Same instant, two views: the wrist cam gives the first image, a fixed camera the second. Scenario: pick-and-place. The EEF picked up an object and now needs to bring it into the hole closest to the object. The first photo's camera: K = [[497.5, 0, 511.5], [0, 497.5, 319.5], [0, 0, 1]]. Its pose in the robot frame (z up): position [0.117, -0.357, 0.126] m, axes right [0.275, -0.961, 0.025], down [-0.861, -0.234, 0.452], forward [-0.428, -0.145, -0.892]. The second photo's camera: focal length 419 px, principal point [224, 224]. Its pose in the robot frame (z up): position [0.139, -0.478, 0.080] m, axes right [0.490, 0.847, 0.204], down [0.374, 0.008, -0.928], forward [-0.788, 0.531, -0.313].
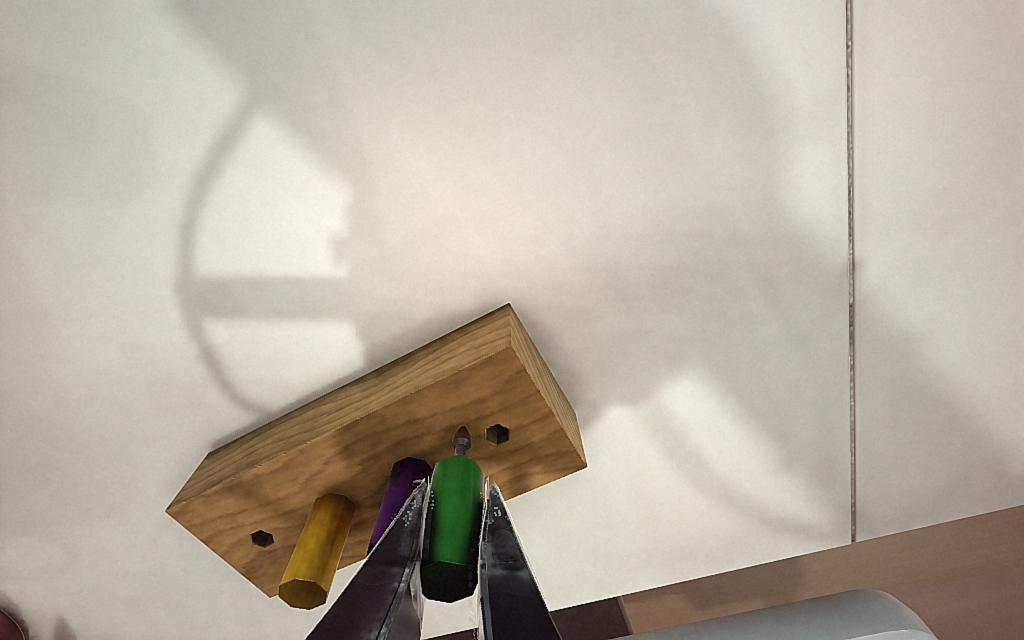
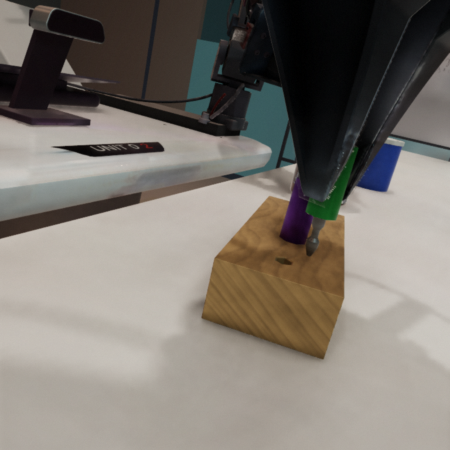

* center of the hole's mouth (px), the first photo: [497, 435]
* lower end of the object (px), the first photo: [463, 428]
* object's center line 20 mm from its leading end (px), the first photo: [456, 488]
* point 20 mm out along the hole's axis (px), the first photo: [497, 493]
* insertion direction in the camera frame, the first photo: [-0.02, -0.45, 0.89]
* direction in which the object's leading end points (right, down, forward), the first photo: [-0.01, -0.45, 0.89]
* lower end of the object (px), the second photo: [308, 255]
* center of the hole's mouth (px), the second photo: [284, 260]
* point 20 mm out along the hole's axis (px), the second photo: [298, 208]
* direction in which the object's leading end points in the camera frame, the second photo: [-0.21, 0.93, 0.30]
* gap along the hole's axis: 3 mm
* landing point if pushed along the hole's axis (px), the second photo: [306, 262]
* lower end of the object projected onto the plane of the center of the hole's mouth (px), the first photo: [463, 421]
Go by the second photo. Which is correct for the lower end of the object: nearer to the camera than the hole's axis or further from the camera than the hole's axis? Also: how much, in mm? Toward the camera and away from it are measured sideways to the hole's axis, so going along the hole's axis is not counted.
further, 5 mm
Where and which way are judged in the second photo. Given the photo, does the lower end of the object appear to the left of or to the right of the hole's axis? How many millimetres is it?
right, 8 mm
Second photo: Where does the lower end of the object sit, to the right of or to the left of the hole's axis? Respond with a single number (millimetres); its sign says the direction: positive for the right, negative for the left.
+8
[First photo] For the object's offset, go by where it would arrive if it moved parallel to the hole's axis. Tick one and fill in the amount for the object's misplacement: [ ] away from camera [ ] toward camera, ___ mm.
Toward camera, 4 mm
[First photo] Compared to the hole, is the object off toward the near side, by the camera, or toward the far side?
Toward the near side, 4 mm.
